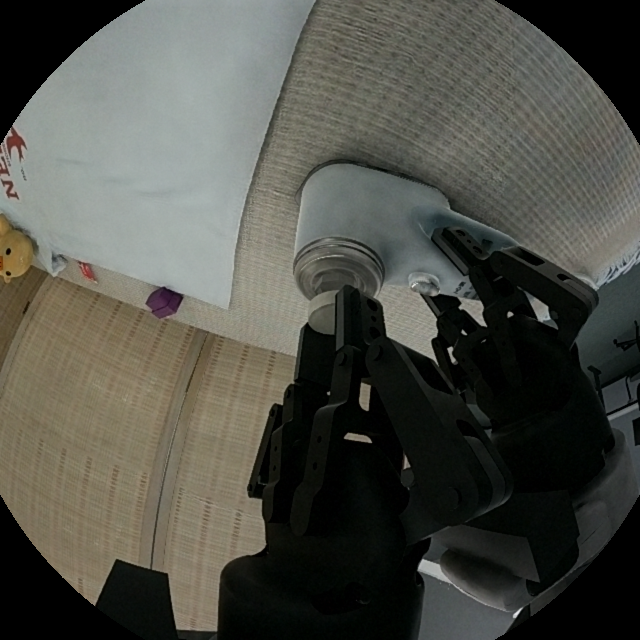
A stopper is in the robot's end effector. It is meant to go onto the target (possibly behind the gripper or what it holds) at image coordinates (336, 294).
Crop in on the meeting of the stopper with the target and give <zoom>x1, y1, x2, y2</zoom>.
<zoom>280, 260, 380, 360</zoom>
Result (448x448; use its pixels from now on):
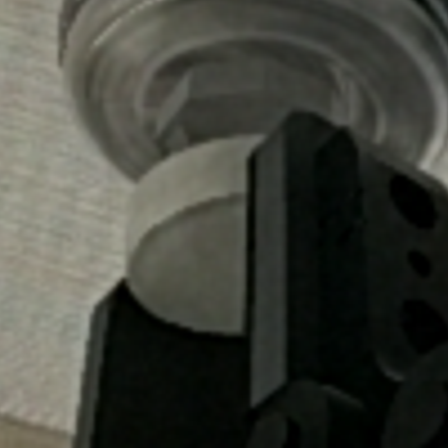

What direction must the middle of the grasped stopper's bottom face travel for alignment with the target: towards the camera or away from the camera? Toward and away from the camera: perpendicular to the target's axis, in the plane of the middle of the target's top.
towards

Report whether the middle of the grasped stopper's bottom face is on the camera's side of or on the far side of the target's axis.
far side

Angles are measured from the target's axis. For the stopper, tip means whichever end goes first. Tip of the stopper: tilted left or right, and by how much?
Left by 11°
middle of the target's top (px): (251, 154)
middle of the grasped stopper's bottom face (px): (243, 216)
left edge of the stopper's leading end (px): (123, 219)
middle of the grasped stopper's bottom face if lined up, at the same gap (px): (245, 202)
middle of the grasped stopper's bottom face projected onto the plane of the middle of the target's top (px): (250, 168)
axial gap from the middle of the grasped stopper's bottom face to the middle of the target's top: 7.6 mm
